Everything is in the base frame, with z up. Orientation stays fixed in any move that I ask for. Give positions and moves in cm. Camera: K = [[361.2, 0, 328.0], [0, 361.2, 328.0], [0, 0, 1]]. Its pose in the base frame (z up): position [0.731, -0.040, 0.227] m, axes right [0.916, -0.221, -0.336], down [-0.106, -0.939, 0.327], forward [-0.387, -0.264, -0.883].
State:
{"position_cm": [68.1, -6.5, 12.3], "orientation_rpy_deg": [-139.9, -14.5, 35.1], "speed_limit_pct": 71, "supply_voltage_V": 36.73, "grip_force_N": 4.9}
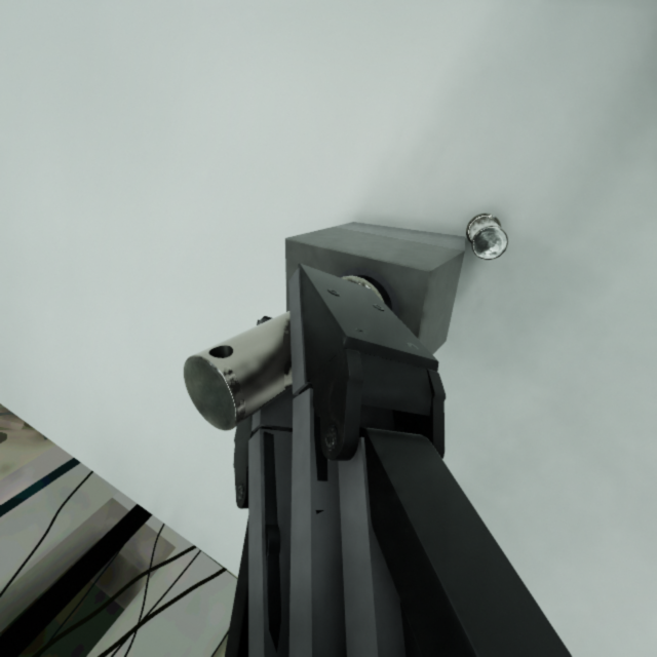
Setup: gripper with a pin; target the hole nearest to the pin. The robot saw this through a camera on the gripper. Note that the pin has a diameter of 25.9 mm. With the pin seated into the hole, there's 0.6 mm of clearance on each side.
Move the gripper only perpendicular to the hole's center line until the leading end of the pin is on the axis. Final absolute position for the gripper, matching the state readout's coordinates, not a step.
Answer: [67.2, -6.9, 12.0]
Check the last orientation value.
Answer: [-139.9, -14.5, 35.1]
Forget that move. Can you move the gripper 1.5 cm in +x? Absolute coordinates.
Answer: [69.6, -6.5, 12.3]
